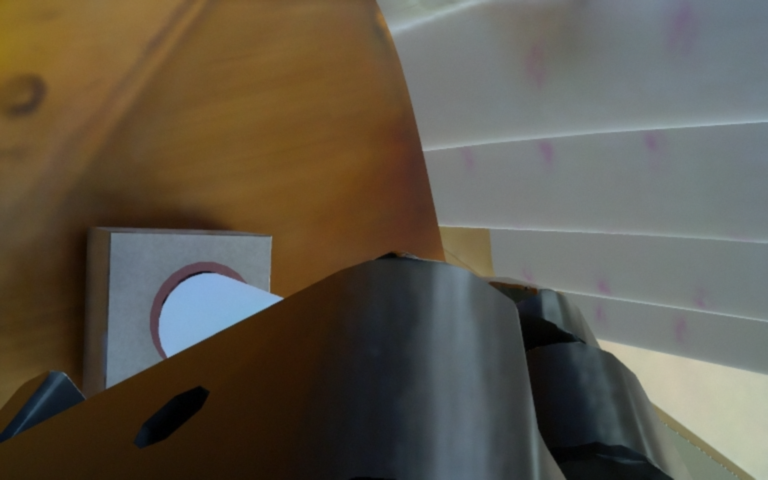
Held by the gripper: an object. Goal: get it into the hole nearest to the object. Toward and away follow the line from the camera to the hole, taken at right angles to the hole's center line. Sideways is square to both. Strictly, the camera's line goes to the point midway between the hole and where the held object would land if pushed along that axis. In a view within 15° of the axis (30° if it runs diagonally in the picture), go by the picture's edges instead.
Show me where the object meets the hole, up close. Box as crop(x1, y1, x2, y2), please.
crop(20, 150, 310, 440)
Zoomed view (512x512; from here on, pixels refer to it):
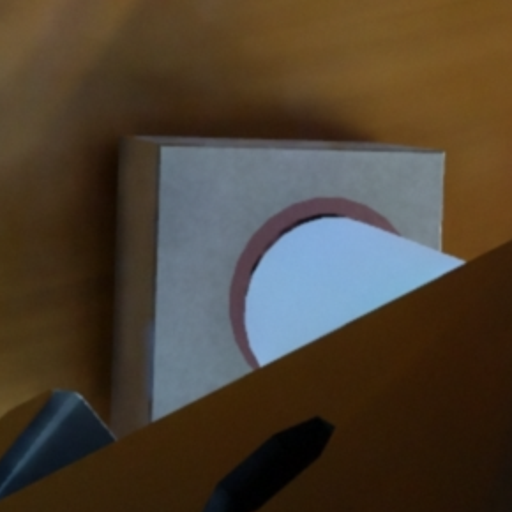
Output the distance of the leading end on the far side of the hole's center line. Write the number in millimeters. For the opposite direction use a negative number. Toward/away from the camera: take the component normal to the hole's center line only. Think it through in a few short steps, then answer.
Leading end at x=328, y=306, hole at x=326, y=298
Gap along the axis ≈ 27.9 mm
Pushed straight in, it lands at x=277, y=282
Its miss has a component of 51.0 px to the near side
Scale that way ≈ 6.35 px/mm
Offset = 51.0 / 6.35 = 8.0 mm
Answer: -8.0
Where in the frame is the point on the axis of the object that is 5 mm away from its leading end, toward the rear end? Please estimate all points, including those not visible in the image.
x=339, y=313
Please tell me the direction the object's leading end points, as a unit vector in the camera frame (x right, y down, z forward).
[-0.47, -0.08, 0.88]
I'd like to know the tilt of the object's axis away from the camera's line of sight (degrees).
19
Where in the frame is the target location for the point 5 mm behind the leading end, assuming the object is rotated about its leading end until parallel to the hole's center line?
x=339, y=311
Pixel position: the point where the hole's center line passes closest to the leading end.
x=382, y=324
